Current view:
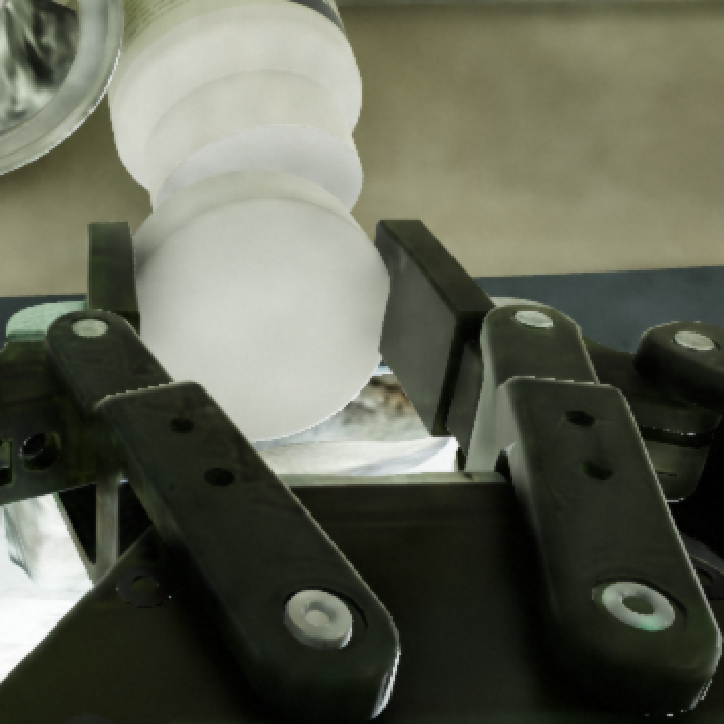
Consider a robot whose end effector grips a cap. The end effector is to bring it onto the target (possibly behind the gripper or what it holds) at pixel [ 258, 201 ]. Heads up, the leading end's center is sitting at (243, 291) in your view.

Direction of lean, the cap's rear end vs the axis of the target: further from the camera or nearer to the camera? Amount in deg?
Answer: Nearer, 29°

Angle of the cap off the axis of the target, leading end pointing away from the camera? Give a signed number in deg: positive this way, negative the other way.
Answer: 29

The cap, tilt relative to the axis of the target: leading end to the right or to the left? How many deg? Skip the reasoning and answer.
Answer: Left, 4°

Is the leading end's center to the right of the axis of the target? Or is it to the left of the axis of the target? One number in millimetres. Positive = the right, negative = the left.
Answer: -6.5

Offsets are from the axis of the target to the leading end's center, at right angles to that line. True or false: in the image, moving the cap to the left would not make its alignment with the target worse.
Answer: False
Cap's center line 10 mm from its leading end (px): (252, 315)
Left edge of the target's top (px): (155, 227)
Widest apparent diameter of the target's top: 215 px
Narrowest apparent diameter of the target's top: 133 px
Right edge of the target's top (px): (364, 175)
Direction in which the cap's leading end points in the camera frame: [-0.05, -0.45, 0.89]
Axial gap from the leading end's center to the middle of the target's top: 19.6 mm
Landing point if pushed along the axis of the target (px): (225, 210)
